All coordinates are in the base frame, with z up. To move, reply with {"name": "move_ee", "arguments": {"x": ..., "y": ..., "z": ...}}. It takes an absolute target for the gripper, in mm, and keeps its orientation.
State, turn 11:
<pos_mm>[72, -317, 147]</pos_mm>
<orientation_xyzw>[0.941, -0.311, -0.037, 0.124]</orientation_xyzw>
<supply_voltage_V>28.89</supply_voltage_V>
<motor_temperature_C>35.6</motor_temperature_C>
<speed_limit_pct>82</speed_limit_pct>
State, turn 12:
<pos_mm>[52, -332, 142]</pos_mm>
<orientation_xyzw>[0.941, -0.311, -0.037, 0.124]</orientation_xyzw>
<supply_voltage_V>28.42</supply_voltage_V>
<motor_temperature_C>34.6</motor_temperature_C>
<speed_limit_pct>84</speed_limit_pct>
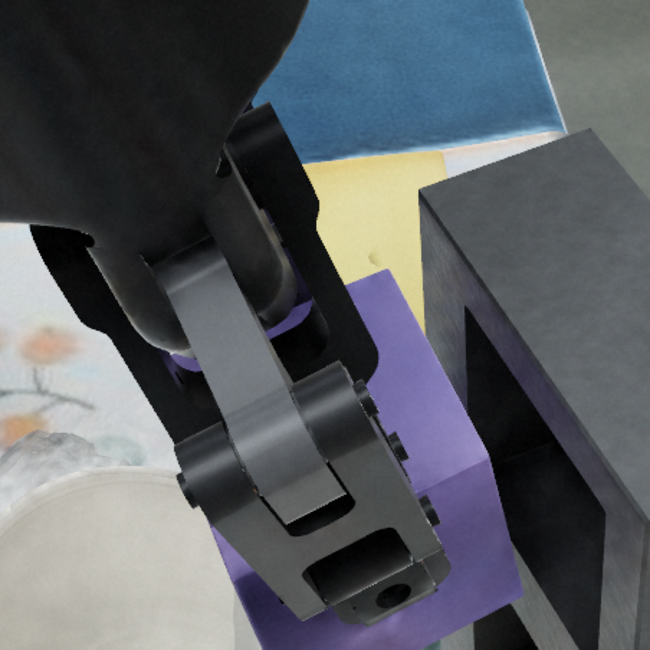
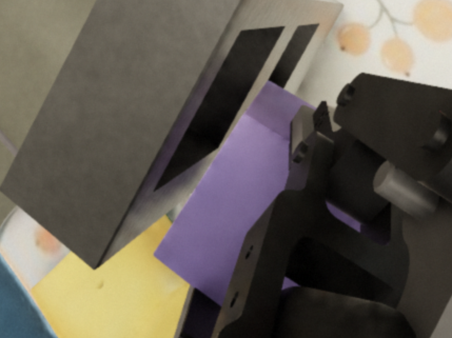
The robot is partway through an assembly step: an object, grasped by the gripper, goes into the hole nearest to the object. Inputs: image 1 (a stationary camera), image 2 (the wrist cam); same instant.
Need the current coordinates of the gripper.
[52, -332, 142]
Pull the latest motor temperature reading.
34.6 C
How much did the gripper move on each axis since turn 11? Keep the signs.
[-20, -15, -5]
